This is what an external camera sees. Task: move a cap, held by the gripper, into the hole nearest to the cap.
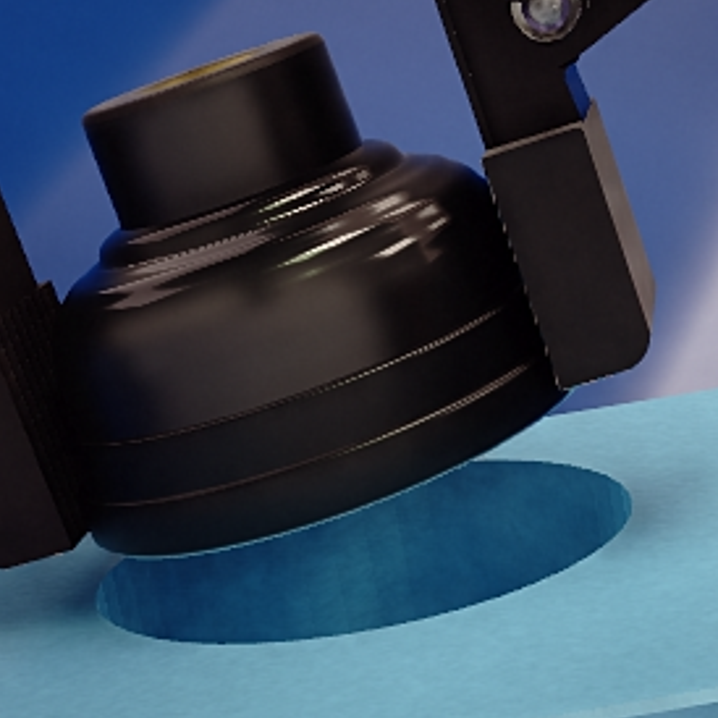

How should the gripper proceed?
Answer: Tilt the cap's tail end 10° right, pivoting on its leading end. Then push it straight in.
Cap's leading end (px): (344, 449)
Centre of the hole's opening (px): (366, 542)
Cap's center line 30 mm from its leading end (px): (205, 87)
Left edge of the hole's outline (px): (95, 594)
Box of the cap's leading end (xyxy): [97, 351, 591, 563]
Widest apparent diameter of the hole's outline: 543 px
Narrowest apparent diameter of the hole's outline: 156 px
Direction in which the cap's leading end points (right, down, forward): [0.31, 0.90, 0.29]
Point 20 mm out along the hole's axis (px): (319, 301)
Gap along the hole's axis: 7.8 mm
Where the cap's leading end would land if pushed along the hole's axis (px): (362, 542)
